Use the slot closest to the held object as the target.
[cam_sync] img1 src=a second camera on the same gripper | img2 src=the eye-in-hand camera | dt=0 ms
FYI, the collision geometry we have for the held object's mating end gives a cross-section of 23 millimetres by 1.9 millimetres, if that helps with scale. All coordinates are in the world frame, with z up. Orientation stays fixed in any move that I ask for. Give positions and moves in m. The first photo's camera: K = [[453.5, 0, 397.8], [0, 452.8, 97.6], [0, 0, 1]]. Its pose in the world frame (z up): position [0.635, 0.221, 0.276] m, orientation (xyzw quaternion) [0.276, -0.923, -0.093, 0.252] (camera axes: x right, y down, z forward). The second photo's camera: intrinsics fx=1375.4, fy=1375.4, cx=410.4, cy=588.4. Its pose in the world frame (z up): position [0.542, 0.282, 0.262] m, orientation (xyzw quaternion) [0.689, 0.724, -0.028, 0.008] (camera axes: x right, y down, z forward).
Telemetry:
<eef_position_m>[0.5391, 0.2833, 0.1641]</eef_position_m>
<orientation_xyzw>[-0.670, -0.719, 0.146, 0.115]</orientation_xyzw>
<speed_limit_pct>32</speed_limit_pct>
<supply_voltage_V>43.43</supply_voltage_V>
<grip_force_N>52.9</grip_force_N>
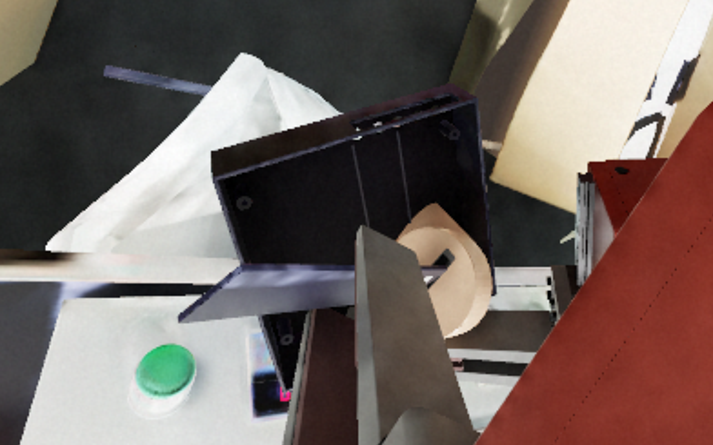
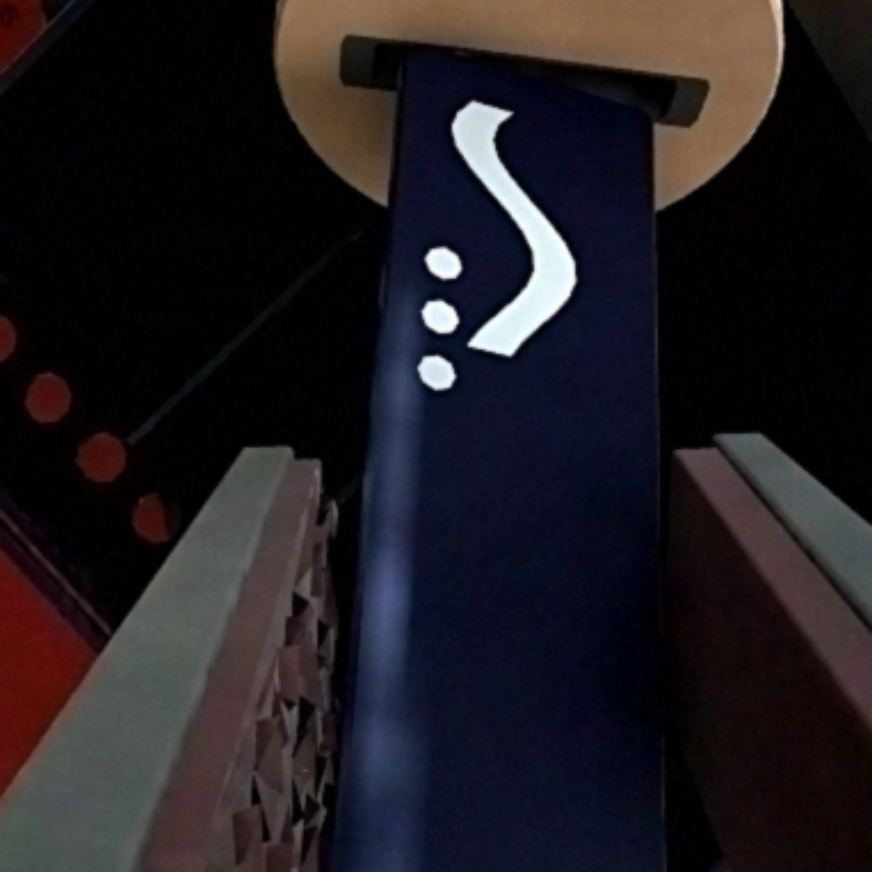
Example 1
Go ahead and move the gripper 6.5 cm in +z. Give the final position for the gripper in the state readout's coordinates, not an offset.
[0.5391, 0.2833, 0.2291]
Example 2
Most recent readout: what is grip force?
52.9 N
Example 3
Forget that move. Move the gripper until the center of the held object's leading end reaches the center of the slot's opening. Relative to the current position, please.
[0.0000, -0.0005, -0.0004]
